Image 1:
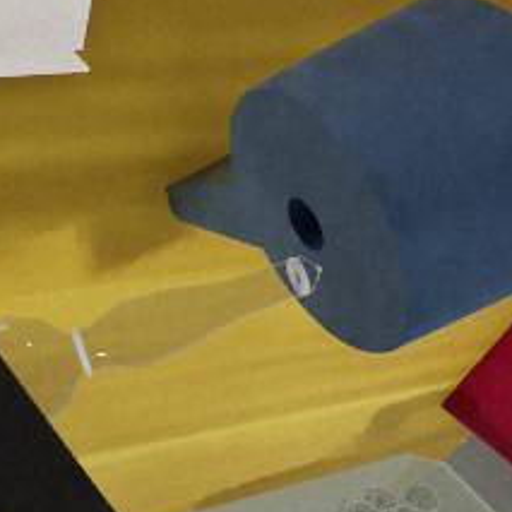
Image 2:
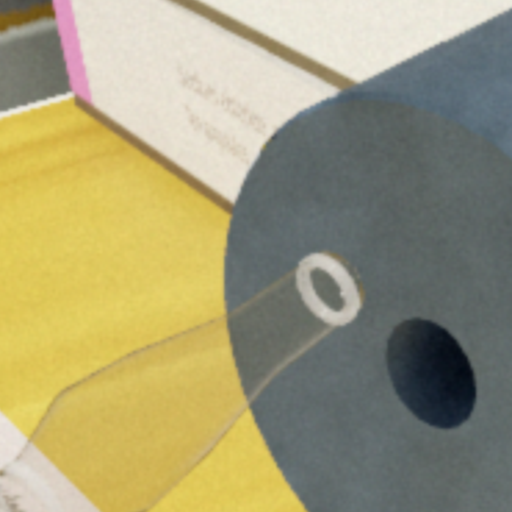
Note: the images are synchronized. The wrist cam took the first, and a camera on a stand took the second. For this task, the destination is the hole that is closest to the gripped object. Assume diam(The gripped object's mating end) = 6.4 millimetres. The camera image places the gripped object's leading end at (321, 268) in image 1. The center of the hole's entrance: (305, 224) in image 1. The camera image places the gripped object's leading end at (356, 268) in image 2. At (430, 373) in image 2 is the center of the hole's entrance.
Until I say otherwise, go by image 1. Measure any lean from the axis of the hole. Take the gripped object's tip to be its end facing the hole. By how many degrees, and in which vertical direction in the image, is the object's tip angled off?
7° down

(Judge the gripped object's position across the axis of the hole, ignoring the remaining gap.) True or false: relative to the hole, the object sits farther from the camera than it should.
False

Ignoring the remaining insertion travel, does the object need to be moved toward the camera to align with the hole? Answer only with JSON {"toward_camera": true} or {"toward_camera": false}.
{"toward_camera": false}

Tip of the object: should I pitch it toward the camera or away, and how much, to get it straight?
Away, 3°

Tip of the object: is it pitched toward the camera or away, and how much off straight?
Toward, 3°
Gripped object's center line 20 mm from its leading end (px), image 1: (168, 321)
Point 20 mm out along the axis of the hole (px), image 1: (171, 291)
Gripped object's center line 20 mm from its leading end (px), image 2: (156, 414)
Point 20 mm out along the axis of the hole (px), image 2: (232, 486)
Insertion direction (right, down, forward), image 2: [0.69, -0.41, 0.60]
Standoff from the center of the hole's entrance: 3 mm
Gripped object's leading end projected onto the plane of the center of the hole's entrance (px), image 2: (389, 251)
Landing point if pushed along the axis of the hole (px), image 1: (347, 255)

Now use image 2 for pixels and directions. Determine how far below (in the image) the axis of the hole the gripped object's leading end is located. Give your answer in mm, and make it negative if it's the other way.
-9
